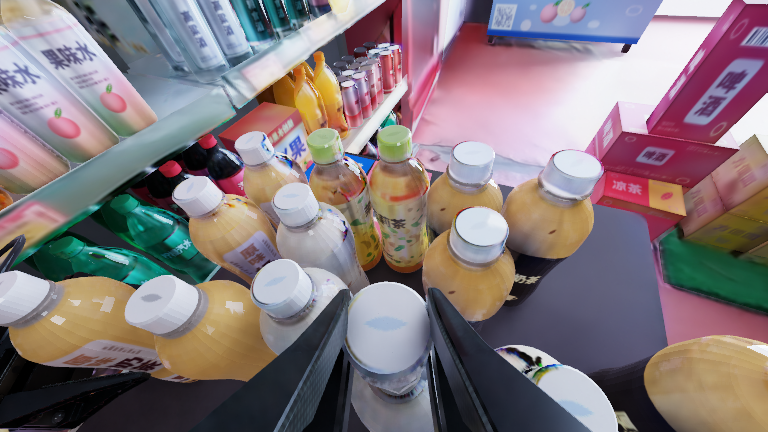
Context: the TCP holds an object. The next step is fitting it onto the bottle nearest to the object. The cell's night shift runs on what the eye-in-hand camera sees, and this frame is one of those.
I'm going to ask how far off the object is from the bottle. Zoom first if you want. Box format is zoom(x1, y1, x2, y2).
zoom(320, 270, 470, 420)
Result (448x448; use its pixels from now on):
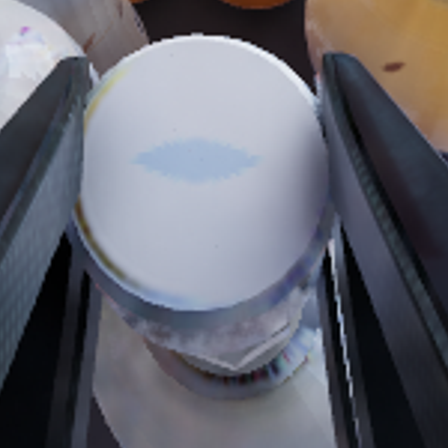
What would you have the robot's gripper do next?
Swing the object's rear end 2.8° down in the image, pivoting on its leading end. Move the object 0.6 mm right and 1.5 mm down in the image. Then slide it straight on.
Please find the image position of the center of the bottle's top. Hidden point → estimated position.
(222, 264)
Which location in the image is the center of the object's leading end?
(206, 208)
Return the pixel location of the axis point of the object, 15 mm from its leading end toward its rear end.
(198, 170)
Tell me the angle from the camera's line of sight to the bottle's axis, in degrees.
9.2°
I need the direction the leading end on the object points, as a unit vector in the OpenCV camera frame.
[0.07, 0.65, 0.76]
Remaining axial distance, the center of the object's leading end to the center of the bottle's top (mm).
Hard to tell from nearly end-on: about 24 to 38 mm. A side view would settle it.
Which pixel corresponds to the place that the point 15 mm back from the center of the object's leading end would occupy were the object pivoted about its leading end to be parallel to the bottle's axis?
(197, 177)
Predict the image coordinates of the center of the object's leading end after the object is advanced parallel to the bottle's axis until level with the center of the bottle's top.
(218, 254)
